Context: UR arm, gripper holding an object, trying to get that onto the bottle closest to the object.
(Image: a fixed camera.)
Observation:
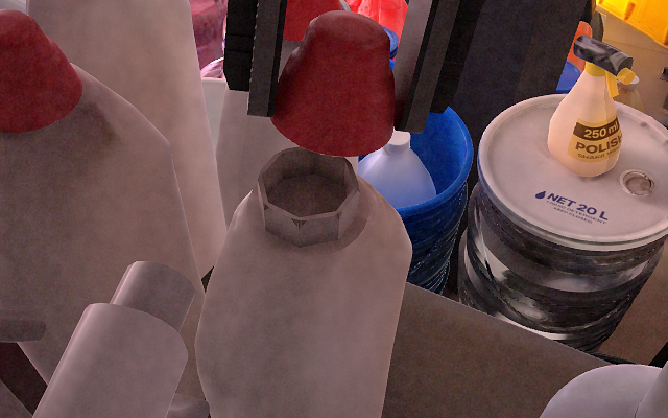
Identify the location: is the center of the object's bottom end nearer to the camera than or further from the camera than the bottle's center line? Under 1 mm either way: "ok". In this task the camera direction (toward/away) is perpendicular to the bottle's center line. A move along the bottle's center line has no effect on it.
further
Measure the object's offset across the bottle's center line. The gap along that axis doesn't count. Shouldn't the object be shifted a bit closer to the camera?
Yes
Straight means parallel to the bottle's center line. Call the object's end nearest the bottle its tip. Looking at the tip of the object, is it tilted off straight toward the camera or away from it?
Toward
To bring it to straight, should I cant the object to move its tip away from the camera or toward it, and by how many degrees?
Tip away from the camera, 8°
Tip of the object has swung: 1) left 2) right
1
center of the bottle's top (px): (307, 181)
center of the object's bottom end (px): (330, 119)
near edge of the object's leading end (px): (333, 159)
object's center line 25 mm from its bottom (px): (348, 38)
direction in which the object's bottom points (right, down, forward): [-0.18, 0.73, 0.66]
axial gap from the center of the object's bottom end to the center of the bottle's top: 10 mm
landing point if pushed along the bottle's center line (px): (330, 145)
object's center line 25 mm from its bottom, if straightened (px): (332, 44)
